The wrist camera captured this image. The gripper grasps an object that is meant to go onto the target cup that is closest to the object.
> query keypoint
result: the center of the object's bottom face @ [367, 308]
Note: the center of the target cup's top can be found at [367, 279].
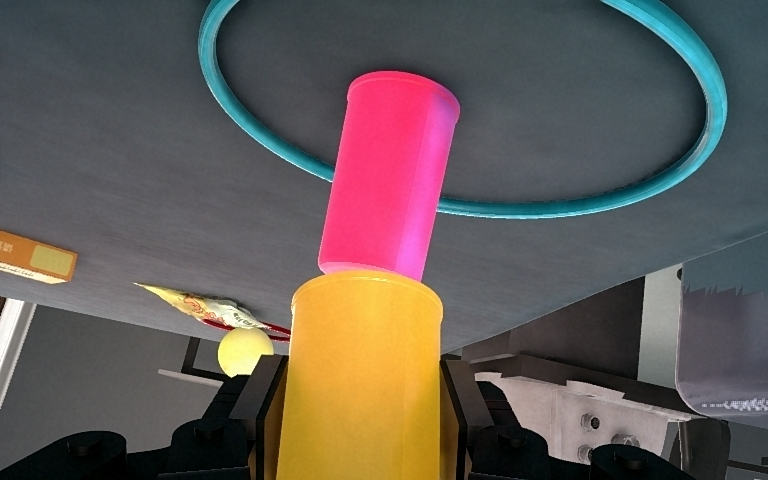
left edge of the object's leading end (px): [292, 301]
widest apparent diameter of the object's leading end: 150 px
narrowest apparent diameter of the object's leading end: 70 px
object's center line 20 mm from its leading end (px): [363, 385]
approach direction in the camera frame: [0.19, -0.94, 0.28]
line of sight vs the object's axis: 63°
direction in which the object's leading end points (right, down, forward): [0.04, -0.83, 0.55]
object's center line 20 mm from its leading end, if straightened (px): [351, 389]
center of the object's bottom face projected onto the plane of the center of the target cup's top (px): [375, 270]
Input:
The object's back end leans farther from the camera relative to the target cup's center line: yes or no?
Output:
no
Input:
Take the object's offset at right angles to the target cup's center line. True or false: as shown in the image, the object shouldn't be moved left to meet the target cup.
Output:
False
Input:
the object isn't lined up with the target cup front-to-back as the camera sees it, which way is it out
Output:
forward, toward the camera
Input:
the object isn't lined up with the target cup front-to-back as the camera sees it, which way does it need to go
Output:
back, away from the camera
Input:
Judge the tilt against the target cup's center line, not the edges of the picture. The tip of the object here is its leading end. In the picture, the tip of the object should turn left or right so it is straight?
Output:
right
